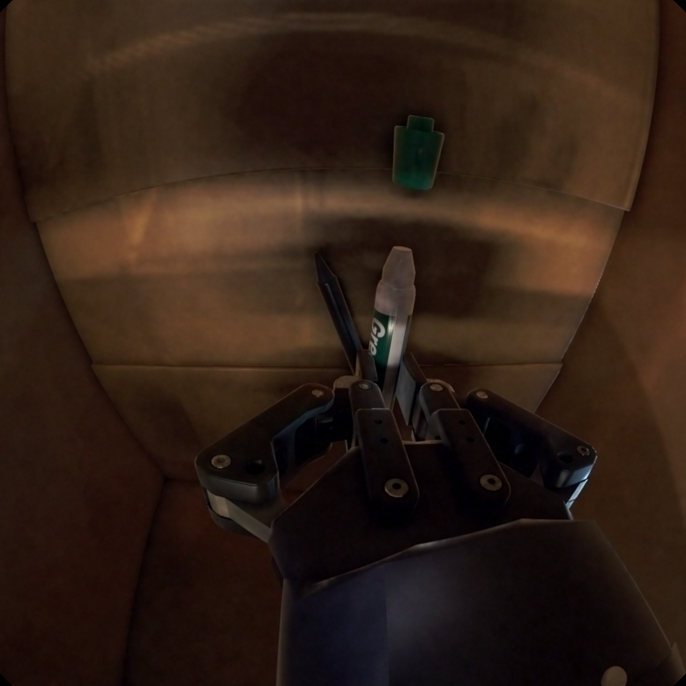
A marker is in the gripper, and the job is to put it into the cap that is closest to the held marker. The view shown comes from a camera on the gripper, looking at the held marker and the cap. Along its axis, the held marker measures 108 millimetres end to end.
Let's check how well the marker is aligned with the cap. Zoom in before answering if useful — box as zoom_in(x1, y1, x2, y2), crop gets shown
zoom_in(300, 110, 550, 360)
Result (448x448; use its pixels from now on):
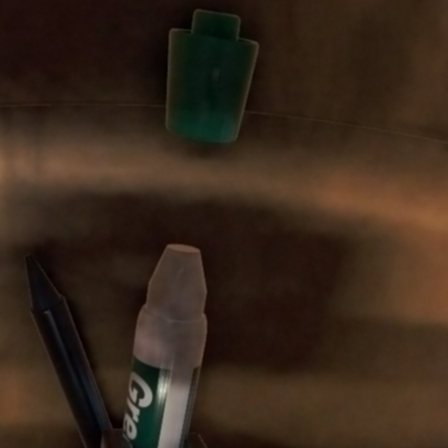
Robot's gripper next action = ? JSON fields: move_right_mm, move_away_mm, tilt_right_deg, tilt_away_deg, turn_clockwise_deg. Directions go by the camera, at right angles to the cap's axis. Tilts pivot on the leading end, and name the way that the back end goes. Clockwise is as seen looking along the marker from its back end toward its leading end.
{"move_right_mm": 0.0, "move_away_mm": 2.7, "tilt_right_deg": -1, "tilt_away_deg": 13, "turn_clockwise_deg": 0}
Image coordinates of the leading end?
[183, 248]
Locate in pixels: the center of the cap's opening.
[201, 132]
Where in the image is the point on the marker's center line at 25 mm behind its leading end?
[169, 342]
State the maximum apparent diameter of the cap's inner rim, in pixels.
65
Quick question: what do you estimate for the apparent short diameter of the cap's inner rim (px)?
13
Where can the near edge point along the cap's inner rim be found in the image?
[200, 139]
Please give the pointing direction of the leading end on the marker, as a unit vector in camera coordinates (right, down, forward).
[0.08, -0.87, -0.48]
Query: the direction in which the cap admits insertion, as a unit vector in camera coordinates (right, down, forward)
[0.06, -0.75, -0.66]
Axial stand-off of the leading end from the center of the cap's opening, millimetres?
29 mm
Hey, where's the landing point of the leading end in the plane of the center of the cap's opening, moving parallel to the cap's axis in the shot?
[201, 134]
